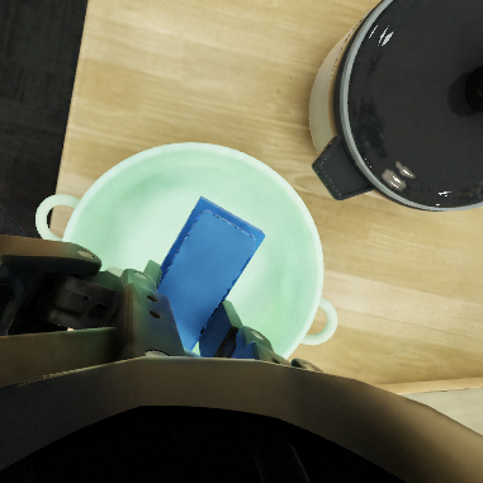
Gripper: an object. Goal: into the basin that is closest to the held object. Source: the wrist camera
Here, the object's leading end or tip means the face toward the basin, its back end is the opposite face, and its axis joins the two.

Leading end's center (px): (179, 299)
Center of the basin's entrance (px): (191, 278)
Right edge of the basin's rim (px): (316, 283)
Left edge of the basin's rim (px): (63, 273)
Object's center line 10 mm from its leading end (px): (177, 309)
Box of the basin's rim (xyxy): [64, 150, 316, 392]
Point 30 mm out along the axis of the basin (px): (191, 298)
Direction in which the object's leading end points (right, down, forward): [0.02, -0.21, 0.98]
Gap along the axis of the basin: 3.59 cm
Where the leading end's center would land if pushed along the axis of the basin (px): (181, 275)
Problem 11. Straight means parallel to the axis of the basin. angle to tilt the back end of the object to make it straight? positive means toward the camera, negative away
+3°
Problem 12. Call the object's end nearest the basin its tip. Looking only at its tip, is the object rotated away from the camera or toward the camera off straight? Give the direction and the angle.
Toward the camera, 3°
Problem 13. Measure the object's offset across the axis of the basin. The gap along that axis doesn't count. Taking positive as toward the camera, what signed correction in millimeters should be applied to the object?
-1.9 mm
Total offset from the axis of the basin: 0.61 cm
